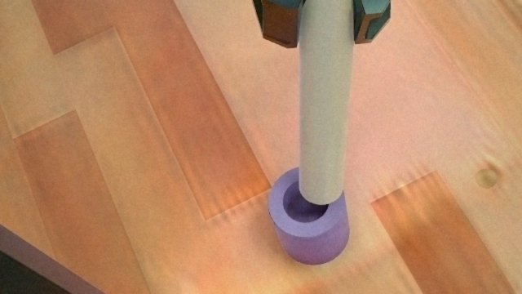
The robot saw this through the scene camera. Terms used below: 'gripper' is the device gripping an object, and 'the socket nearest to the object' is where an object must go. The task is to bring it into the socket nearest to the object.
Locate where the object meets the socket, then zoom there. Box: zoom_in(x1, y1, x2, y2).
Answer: zoom_in(220, 10, 440, 230)
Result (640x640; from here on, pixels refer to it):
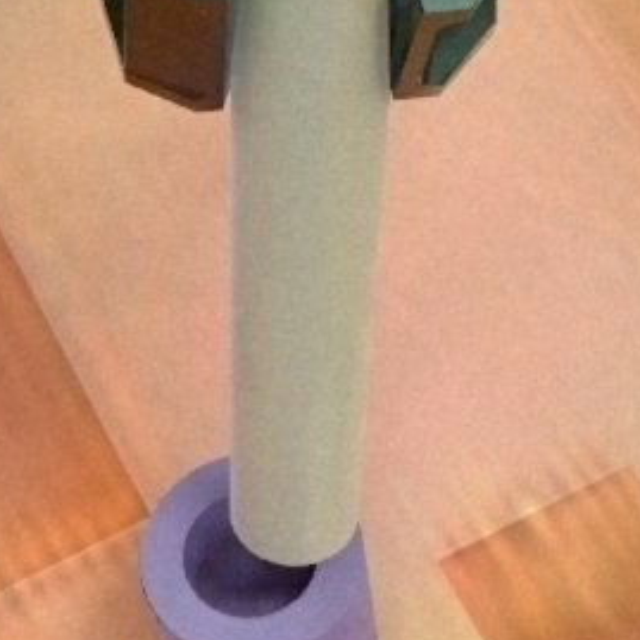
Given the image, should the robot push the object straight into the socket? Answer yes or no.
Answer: No. Swing the object's tail end 9° left and 11° towards the camera, pivoting on its leading end. Shift the object 6 mm left and 2 mm towards the camera. Then push it straight in.
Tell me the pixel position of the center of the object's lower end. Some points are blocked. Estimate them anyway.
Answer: [294, 514]
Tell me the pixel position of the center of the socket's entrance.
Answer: [250, 554]
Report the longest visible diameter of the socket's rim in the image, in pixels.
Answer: 137 px
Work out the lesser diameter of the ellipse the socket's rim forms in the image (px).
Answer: 125 px
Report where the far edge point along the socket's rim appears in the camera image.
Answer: [235, 493]
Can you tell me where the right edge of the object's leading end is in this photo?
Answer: [356, 505]
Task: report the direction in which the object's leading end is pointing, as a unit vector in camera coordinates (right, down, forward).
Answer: [0.04, 0.63, 0.78]
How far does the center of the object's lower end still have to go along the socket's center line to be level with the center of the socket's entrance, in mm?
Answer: 4 mm
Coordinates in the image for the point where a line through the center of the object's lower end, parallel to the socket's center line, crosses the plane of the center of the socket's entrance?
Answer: [297, 528]
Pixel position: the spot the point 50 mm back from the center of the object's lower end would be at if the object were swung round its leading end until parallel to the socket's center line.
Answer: [251, 320]
